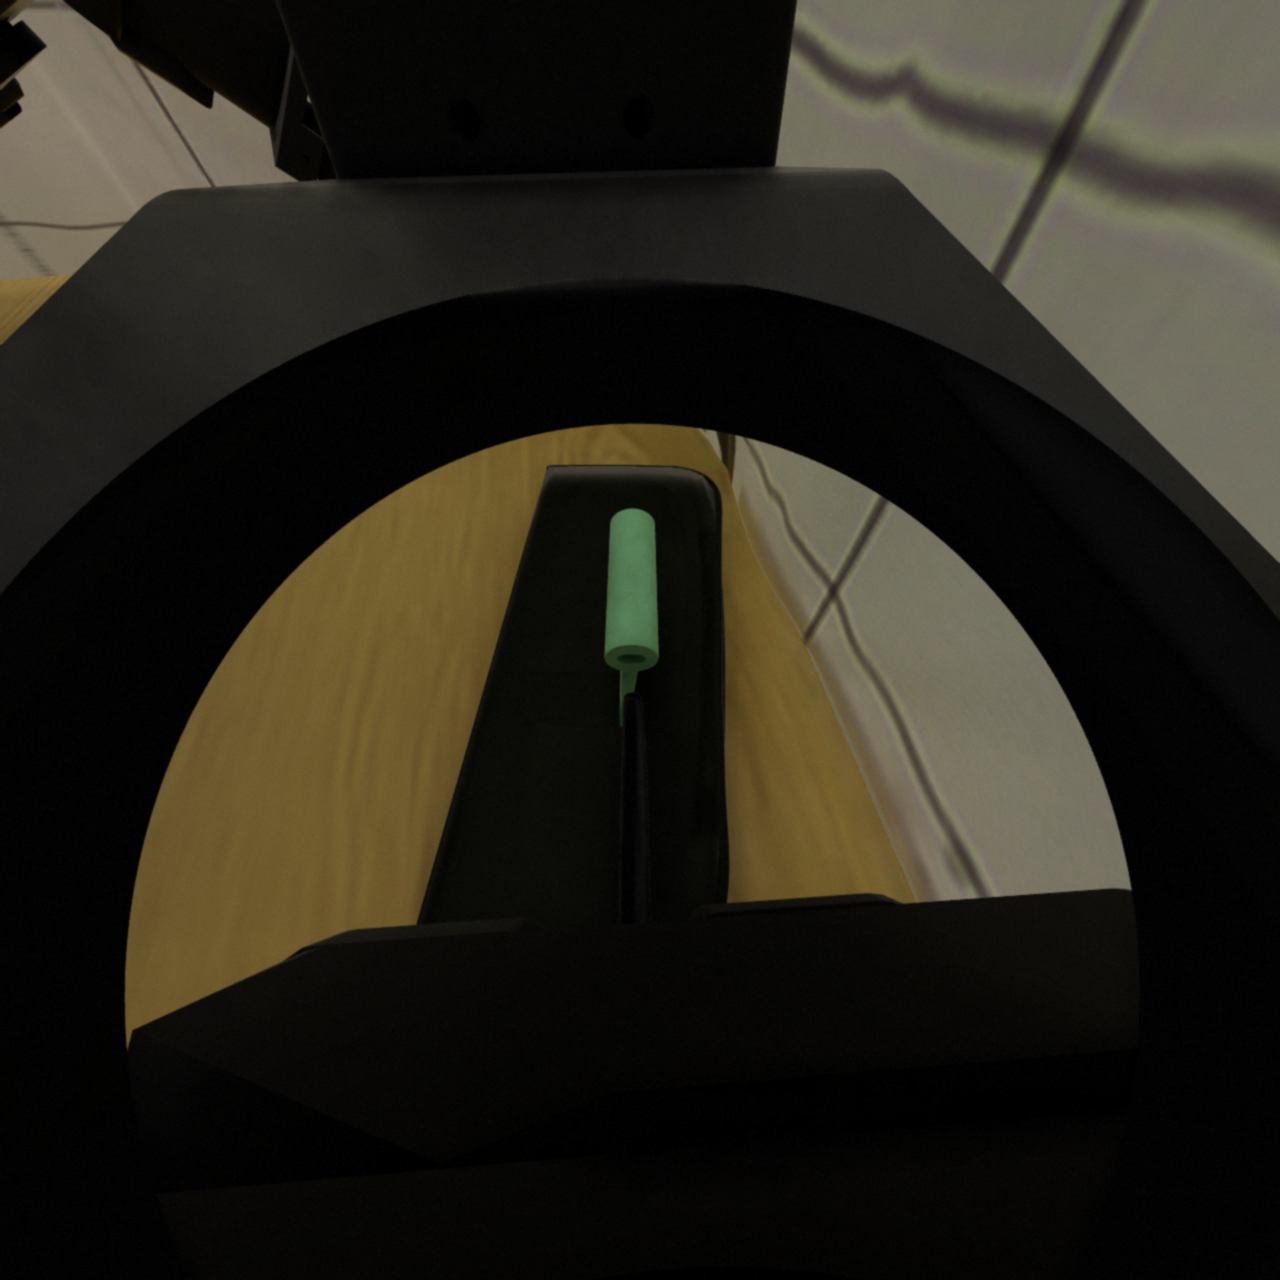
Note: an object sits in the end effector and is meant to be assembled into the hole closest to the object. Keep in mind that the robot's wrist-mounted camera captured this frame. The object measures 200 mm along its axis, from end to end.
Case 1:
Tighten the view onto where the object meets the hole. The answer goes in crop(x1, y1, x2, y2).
crop(520, 630, 730, 840)
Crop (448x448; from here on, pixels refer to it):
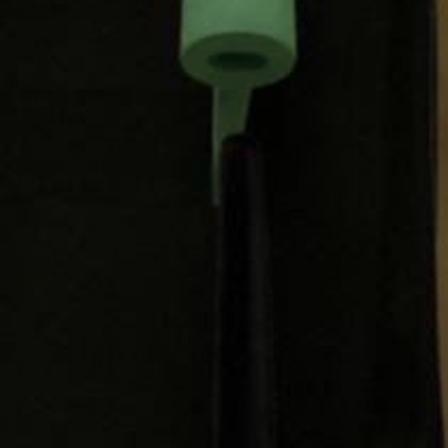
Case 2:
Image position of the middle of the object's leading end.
(240, 133)
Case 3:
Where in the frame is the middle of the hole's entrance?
(238, 61)
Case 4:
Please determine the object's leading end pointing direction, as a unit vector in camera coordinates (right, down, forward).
[-0.01, -0.95, 0.30]
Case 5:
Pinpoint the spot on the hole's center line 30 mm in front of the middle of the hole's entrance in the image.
(236, 322)
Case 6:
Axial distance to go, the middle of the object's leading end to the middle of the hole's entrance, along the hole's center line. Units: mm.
8.5 mm
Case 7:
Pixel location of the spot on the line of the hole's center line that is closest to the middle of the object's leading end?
(237, 127)
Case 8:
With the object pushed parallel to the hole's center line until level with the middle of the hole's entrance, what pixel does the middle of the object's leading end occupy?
(240, 68)
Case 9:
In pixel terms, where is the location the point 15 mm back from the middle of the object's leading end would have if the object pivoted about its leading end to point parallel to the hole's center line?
(239, 263)
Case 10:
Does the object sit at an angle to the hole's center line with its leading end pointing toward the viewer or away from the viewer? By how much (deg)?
15° toward
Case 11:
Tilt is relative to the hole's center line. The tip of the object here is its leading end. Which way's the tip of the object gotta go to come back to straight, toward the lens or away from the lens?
Away
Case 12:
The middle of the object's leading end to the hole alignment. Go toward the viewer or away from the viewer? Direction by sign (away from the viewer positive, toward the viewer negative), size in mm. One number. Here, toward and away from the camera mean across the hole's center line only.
-1.6
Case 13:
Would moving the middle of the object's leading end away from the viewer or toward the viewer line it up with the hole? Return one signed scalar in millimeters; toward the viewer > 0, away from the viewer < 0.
1.6
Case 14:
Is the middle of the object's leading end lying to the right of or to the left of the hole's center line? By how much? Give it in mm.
0.3 mm right
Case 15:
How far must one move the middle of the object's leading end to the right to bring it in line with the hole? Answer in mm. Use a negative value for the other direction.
-0.3
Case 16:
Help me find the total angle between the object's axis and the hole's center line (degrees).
15
